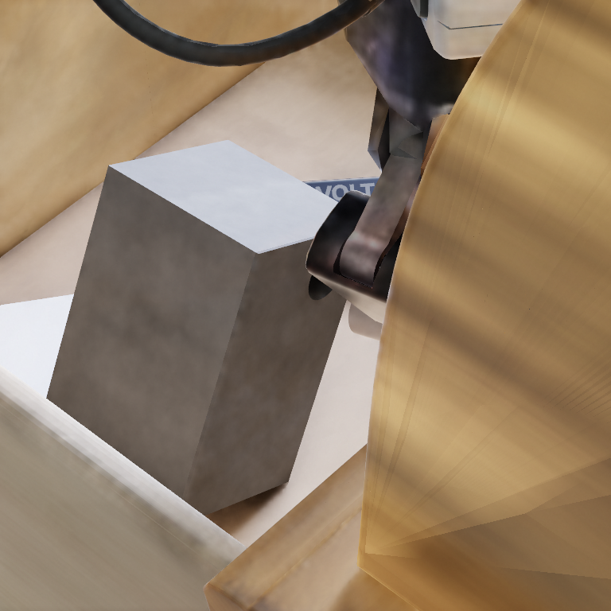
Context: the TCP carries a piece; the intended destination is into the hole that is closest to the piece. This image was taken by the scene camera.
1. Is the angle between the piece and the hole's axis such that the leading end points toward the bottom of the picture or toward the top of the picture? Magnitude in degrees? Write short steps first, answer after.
Leading end at (357, 308)
10 mm back along its center line: (387, 317)
If it were straight, that would be at (385, 324)
The difference has a component of 7.2 px toward the top of the picture
At about 3.57 px/mm, that's 7.2 / 3.57 = 2.0 mm
Its tail end leans asin(2.0 / 10) = 12° that way, so its leading end points toward the bottom of the picture
So: 12° down
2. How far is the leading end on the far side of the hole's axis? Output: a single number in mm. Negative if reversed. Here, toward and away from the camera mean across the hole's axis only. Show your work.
Leading end at (357, 308), hole at (327, 274)
Gap along the axis ≈ 11.2 mm
Pushed straight in, it lands at (327, 290)
Its miss has a component of 7.9 px further from the camera
Scale that way ≈ 1.62 px/mm
Offset = 7.9 / 1.62 = 4.9 mm
So: +4.9
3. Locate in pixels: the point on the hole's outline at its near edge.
(315, 267)
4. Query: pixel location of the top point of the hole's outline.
(341, 249)
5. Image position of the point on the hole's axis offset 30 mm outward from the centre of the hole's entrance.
(410, 323)
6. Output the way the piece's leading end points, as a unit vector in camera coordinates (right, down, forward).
[-0.83, -0.26, 0.50]
